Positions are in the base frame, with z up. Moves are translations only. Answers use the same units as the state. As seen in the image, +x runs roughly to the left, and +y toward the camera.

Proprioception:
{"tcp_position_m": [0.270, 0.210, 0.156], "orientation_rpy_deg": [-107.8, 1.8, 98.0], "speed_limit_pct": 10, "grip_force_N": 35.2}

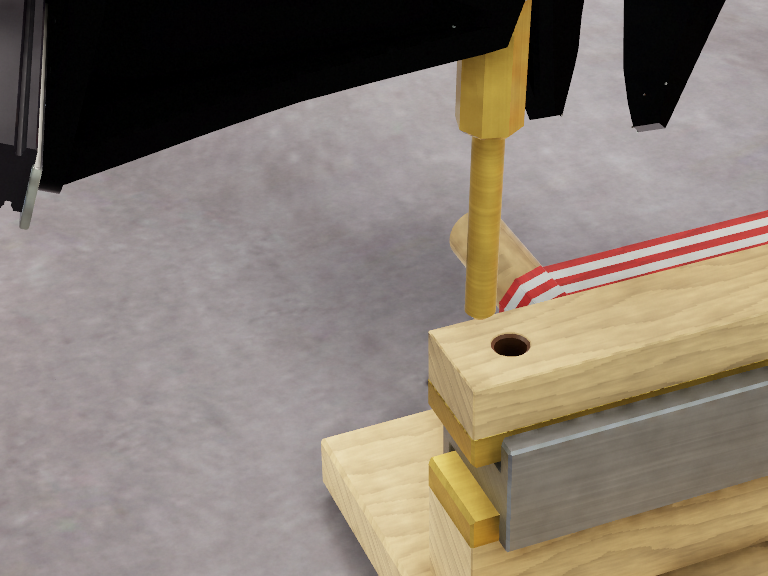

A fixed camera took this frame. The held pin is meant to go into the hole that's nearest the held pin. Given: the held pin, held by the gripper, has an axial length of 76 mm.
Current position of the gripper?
[0.270, 0.210, 0.156]
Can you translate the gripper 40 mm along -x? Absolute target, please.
[0.230, 0.210, 0.156]
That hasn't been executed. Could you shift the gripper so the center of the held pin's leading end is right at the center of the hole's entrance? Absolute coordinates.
[0.264, 0.205, 0.145]
